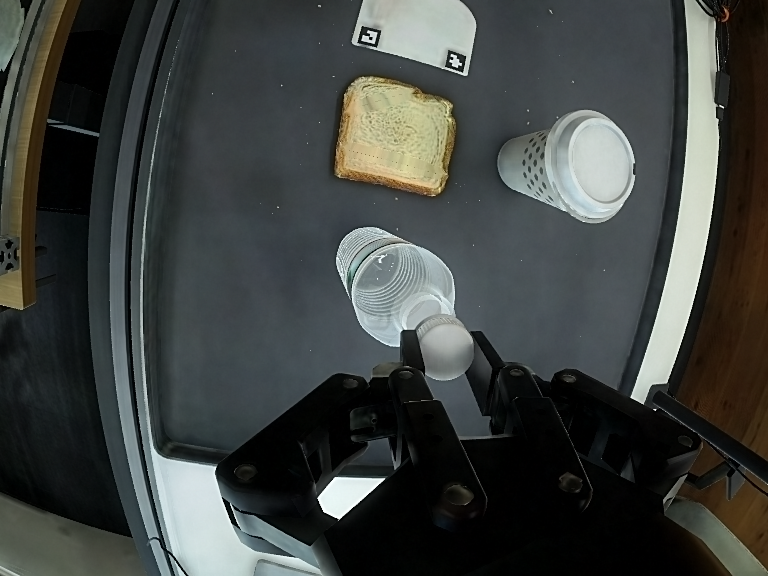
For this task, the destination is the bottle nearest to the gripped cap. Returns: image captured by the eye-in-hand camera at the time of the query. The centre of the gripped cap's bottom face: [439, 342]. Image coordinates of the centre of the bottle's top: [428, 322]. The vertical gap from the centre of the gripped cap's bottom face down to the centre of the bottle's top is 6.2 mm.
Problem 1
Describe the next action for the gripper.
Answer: Tilt the gripped cap's rear end 8° right and 6° down in the image, pivoting on its leading end. Shift the gripped cap 3.5 mm left and 8.0 mm up in the image. Then push it straight on.
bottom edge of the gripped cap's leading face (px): [438, 370]
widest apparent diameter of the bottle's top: 47 px
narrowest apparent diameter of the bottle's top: 42 px
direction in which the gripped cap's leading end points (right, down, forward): [-0.04, -0.14, 0.99]
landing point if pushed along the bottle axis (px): [435, 337]
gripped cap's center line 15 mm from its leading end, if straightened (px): [450, 355]
